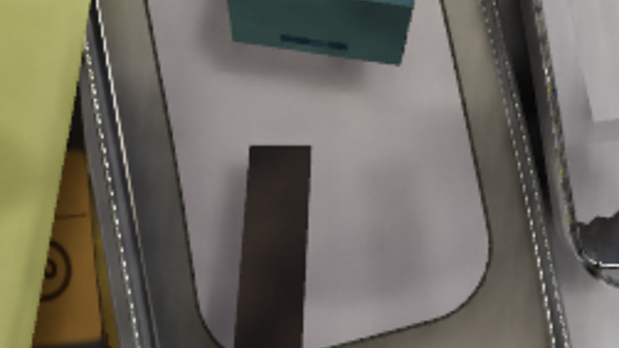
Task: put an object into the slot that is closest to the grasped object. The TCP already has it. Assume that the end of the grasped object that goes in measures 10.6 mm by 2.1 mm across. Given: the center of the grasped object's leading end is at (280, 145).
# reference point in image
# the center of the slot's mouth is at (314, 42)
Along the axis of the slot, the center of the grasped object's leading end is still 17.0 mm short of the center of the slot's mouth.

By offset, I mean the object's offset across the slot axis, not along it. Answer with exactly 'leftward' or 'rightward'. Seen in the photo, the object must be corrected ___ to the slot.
rightward
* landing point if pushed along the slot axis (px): (296, 52)
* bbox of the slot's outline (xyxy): [280, 34, 348, 51]
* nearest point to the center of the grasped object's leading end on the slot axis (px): (298, 137)
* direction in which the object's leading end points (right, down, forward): [0.03, -0.91, 0.40]
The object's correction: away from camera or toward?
Toward the camera.
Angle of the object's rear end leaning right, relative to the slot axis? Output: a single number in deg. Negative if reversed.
6
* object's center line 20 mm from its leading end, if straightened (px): (260, 263)
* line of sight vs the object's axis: 73°
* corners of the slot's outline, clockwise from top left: (280, 34), (348, 44), (347, 51), (280, 41)
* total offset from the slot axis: 6.5 mm
